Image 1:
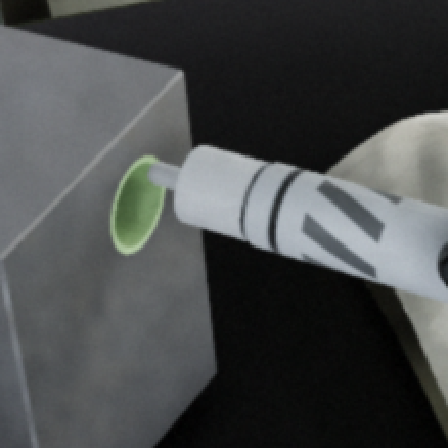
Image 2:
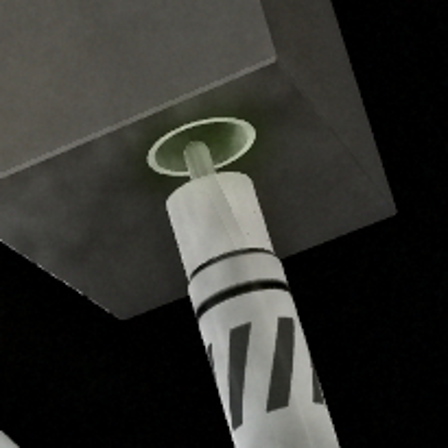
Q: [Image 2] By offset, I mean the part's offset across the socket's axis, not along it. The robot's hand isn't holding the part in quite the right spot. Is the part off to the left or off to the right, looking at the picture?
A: It's off to the left.
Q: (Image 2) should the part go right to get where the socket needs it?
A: yes
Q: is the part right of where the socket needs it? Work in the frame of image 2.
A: no
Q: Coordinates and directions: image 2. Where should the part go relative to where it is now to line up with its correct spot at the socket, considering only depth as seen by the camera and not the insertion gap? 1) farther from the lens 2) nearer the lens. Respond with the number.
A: 1
